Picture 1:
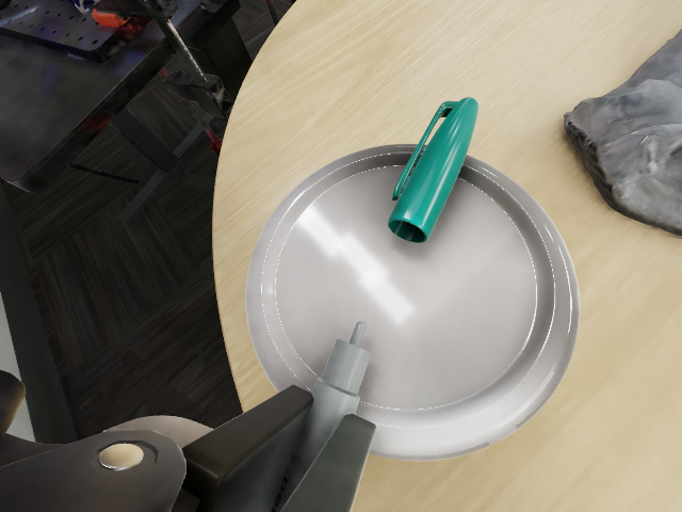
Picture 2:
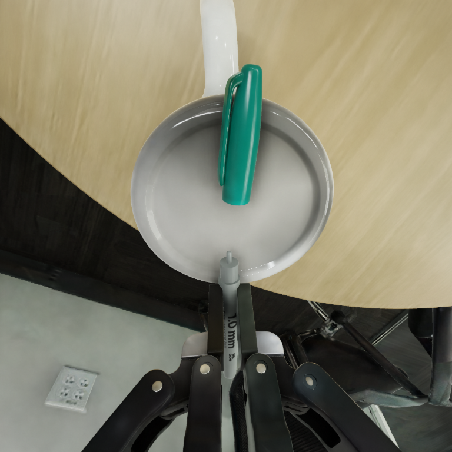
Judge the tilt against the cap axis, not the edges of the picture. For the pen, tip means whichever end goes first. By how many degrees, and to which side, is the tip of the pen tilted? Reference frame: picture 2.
6.0° to the left
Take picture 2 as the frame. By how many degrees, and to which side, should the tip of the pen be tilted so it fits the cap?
6.0° to the right
